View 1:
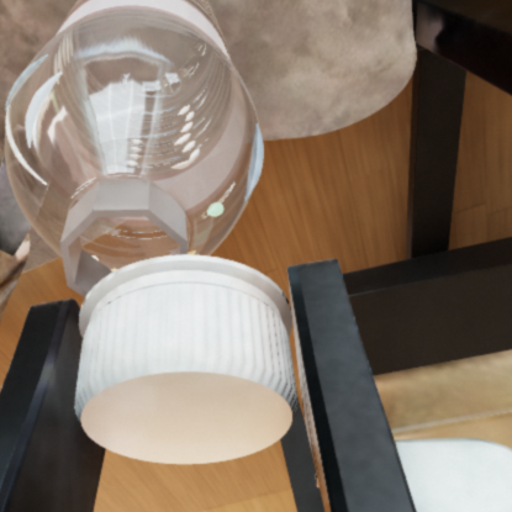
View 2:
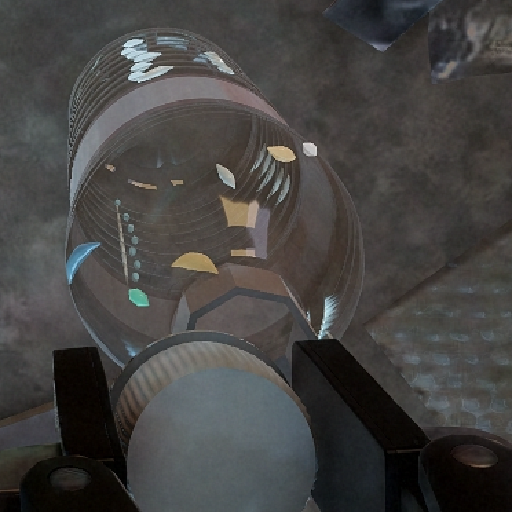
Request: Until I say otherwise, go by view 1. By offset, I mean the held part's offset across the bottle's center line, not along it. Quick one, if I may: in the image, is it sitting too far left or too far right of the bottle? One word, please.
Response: right
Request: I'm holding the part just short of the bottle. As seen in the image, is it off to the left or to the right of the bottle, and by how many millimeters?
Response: To the right, 10.0 mm
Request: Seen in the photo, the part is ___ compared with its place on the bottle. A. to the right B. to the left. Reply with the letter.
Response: A
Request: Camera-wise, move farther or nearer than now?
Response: Farther
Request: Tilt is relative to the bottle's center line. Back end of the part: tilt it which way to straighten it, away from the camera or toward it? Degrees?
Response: Toward the camera, 12.4°
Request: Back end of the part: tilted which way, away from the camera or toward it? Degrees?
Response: Away from the camera, 12.4°
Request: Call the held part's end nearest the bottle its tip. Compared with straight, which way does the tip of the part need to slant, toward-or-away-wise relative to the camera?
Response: Away from the camera
